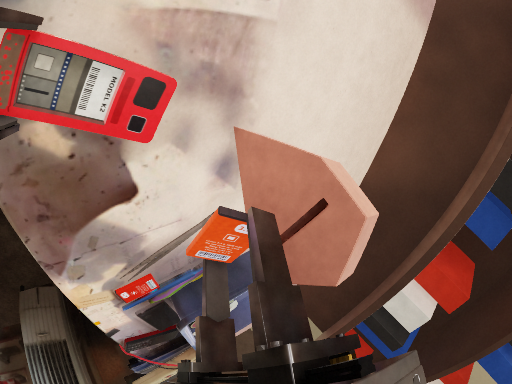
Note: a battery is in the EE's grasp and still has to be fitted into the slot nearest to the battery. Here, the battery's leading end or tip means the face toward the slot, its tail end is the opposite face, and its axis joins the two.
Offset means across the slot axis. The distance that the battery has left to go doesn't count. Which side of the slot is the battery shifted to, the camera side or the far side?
The far side, 23.4 mm.
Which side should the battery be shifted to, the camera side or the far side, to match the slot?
The camera side, 23.4 mm.
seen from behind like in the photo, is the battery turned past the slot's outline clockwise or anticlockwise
clockwise
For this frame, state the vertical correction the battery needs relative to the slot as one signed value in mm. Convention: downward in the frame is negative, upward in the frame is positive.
+5.5 mm
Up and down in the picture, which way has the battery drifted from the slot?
Down
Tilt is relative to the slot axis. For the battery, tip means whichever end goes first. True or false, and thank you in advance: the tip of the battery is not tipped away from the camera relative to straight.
True
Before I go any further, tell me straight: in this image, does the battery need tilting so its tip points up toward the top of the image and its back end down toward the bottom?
Yes
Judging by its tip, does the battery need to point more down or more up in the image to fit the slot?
up
